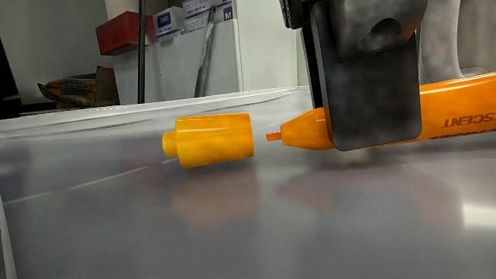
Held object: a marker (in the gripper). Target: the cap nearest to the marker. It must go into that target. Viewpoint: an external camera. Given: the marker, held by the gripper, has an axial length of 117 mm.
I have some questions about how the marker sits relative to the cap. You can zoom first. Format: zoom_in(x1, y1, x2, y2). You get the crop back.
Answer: zoom_in(240, 90, 350, 200)
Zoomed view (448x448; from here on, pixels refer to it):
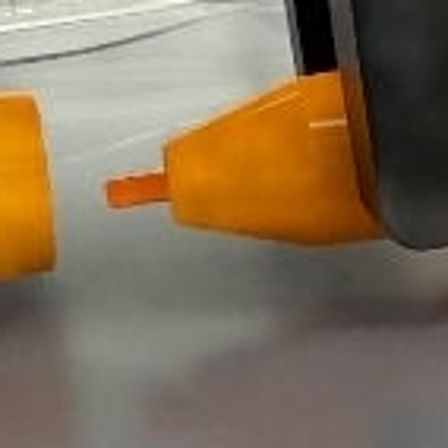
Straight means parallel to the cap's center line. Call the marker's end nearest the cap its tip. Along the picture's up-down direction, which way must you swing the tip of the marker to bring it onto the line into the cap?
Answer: Upward
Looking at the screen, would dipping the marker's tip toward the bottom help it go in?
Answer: No
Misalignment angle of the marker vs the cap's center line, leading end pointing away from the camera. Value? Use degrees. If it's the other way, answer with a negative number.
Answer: 12.0
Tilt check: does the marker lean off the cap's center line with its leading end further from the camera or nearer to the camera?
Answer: Further
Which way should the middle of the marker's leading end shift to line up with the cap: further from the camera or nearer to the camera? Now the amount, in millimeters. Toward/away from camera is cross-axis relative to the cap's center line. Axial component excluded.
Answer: Hard to tell from this view: somewhere between 2 mm nearer and 14 mm further. I'd look again from closer, or from another side.
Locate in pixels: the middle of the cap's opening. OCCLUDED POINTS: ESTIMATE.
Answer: (43, 181)
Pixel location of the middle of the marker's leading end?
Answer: (108, 194)
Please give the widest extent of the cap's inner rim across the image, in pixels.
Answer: 155
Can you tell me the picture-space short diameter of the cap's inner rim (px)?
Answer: 11
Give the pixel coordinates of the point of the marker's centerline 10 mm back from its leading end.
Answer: (228, 175)
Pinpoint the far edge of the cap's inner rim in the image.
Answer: (38, 182)
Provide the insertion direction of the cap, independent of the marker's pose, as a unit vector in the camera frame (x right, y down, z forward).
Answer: [-0.99, 0.12, -0.06]
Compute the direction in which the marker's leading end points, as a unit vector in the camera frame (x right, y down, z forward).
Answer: [-0.98, 0.15, 0.15]
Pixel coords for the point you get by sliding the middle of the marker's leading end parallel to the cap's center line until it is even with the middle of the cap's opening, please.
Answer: (49, 201)
